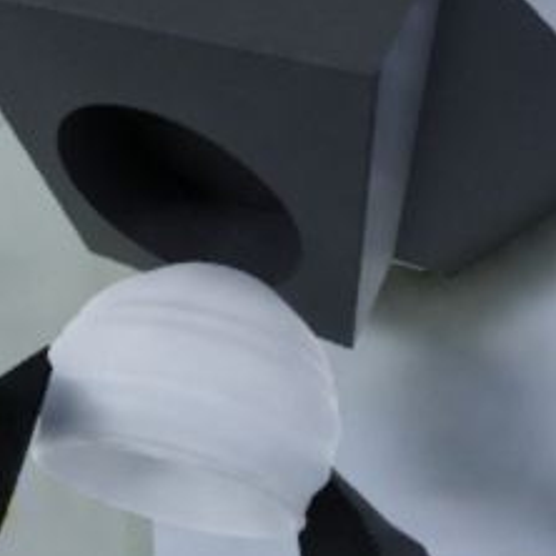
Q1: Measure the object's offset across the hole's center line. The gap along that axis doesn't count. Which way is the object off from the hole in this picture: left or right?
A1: right
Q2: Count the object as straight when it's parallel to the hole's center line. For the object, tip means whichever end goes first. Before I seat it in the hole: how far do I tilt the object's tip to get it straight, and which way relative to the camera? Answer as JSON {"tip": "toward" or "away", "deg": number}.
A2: {"tip": "toward", "deg": 11}
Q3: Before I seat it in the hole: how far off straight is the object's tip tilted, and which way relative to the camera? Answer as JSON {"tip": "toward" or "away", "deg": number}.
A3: {"tip": "away", "deg": 11}
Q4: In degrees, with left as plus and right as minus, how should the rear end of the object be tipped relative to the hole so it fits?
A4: +10°
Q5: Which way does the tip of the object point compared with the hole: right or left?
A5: Left
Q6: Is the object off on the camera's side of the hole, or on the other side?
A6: the camera's side
